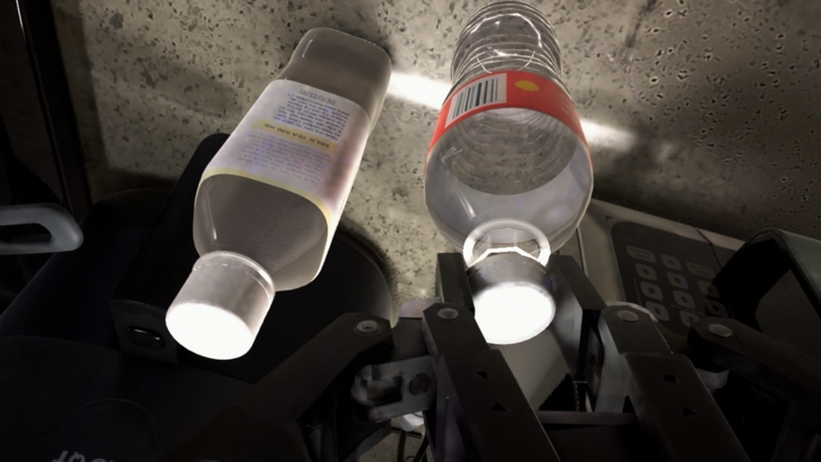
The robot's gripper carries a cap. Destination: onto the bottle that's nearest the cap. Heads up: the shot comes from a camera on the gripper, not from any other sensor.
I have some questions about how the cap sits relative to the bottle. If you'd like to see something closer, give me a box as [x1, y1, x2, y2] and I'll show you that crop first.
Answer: [430, 210, 580, 360]
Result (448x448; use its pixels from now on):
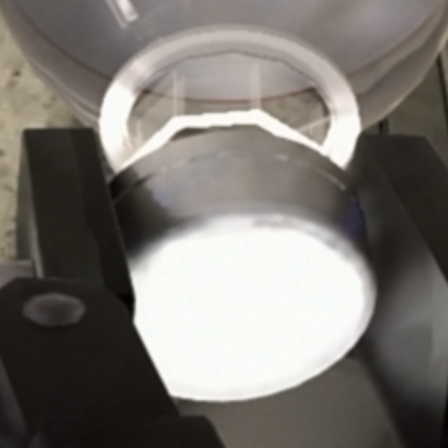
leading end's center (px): (220, 231)
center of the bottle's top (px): (228, 189)
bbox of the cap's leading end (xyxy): [82, 128, 360, 324]
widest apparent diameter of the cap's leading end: 280 px
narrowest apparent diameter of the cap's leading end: 192 px
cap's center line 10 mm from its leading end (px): (235, 304)
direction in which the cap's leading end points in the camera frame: [-0.01, -0.63, 0.78]
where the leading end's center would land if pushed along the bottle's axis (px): (219, 161)

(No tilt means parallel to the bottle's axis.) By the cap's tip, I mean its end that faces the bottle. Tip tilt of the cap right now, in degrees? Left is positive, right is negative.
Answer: +8°

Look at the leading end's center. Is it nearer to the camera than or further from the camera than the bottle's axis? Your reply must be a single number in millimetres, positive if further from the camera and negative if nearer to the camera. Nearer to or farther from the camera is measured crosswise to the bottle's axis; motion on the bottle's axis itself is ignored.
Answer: -4.1

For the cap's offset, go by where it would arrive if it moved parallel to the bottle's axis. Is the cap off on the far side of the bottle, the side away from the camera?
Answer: No
